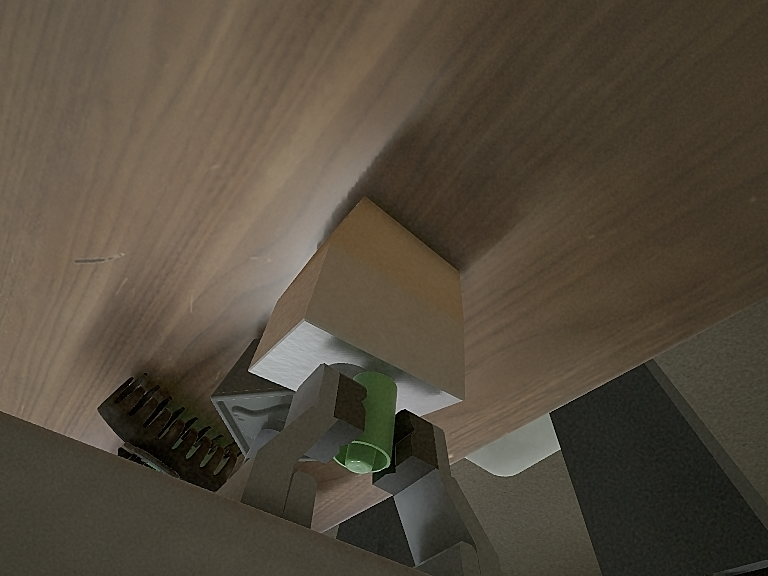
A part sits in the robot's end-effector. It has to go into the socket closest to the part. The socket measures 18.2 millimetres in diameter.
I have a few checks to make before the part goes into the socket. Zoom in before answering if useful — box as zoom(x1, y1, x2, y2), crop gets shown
zoom(250, 280, 470, 500)
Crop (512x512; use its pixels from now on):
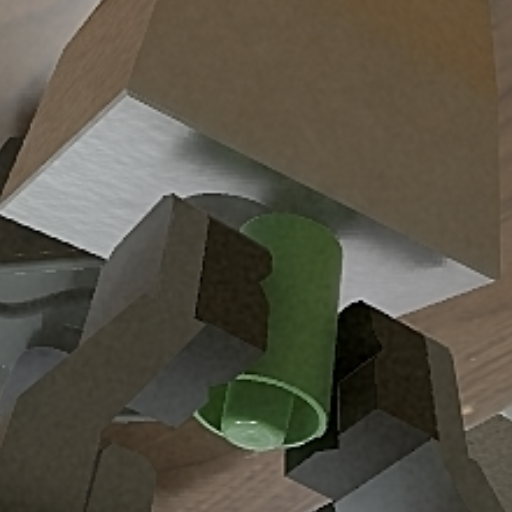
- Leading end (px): (289, 248)
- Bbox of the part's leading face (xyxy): [235, 212, 343, 281]
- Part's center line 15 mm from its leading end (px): (270, 343)
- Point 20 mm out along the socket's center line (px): (201, 356)
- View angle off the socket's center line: 63.4°
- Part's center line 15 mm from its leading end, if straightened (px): (272, 353)
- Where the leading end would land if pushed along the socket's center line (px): (295, 214)

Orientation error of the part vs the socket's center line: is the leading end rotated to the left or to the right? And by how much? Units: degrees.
2.0° right

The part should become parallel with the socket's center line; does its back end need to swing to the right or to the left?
Right

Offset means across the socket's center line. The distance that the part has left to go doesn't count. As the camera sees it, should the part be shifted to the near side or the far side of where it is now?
the far side

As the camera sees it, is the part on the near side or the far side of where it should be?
the near side

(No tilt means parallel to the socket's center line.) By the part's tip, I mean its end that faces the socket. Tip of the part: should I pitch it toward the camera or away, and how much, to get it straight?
Toward, 10.2°
